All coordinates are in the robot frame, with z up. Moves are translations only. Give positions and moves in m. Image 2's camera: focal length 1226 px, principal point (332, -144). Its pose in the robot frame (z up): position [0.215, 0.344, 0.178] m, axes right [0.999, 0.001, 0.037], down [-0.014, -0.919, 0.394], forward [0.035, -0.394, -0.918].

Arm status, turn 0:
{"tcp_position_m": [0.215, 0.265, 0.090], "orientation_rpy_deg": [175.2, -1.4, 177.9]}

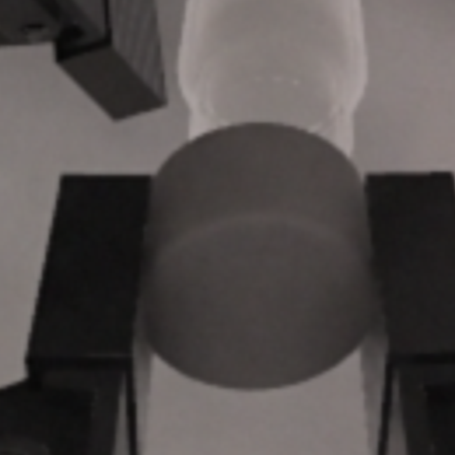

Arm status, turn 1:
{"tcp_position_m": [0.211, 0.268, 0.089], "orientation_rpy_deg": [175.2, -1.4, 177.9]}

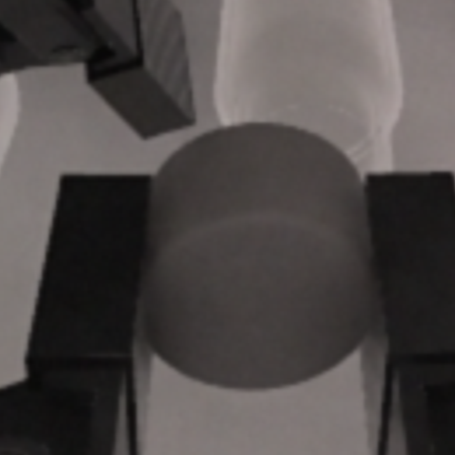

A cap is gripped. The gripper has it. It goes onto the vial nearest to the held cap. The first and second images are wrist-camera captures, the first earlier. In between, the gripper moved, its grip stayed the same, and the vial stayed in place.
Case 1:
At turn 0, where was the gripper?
[0.215, 0.265, 0.090]
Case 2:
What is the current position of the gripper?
[0.211, 0.268, 0.089]
